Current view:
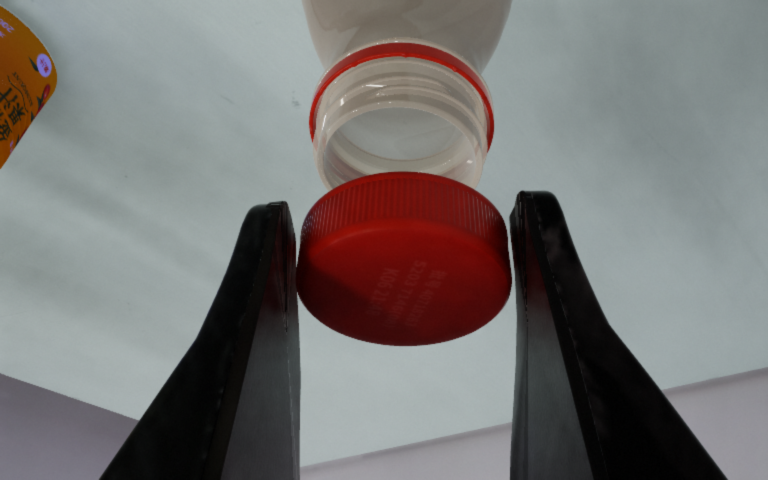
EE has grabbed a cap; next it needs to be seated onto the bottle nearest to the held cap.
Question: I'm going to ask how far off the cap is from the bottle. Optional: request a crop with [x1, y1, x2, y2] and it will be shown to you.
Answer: [230, 0, 550, 320]
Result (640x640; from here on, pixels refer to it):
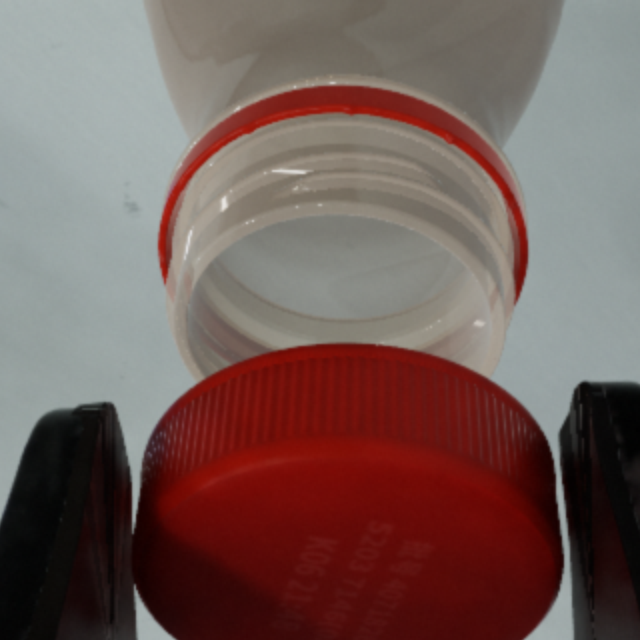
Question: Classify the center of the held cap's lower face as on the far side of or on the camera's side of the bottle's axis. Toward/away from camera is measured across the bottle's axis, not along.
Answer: far side
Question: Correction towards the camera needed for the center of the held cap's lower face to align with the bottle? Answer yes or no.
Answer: yes
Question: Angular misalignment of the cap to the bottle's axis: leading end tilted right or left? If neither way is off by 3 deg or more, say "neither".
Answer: neither
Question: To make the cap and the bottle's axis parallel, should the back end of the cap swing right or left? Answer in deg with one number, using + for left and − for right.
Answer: 1
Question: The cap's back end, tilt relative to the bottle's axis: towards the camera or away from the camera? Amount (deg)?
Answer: towards, 1 deg
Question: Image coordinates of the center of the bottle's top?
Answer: (338, 339)
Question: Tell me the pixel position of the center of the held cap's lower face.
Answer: (346, 491)
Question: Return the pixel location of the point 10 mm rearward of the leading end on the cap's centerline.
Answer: (345, 576)
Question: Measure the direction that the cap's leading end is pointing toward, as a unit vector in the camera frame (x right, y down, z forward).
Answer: [0.03, -0.77, 0.64]
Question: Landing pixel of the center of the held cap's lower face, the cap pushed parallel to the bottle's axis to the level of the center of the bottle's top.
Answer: (351, 377)
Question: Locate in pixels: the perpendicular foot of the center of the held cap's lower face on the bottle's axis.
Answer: (332, 454)
